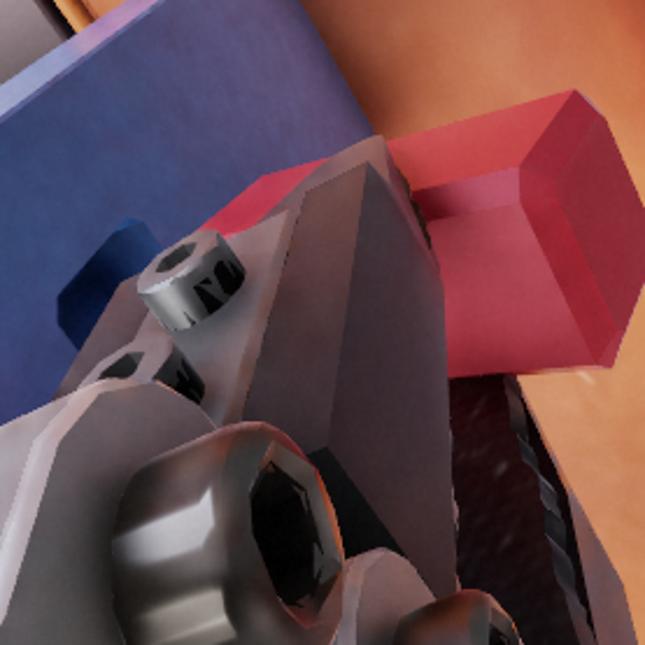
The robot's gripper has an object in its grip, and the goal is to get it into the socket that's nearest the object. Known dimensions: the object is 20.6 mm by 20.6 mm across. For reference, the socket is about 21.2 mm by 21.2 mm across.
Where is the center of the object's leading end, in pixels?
x=262, y=280

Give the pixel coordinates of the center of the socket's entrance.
x=139, y=317

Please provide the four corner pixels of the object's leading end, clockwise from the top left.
x=164, y=257, x=272, y=167, x=342, y=300, x=251, y=408

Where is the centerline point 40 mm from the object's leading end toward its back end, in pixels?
x=550, y=228

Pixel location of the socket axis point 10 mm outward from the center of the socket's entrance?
x=199, y=298

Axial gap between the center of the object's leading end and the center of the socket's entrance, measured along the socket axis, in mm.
20.2 mm

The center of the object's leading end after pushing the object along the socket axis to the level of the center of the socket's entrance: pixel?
x=136, y=321

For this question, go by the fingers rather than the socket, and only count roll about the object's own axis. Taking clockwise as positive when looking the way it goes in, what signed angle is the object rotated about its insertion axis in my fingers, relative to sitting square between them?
7°

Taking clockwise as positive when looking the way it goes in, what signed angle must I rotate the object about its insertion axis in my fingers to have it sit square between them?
-7°

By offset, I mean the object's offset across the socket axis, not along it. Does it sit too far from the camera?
No.

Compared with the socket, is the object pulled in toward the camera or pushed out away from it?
Pulled in

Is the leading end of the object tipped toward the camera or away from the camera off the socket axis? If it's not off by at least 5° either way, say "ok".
Away

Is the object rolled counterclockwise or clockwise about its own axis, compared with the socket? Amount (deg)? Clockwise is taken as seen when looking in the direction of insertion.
Clockwise, 7°

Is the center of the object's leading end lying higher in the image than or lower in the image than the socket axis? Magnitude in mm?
Lower, 0.3 mm
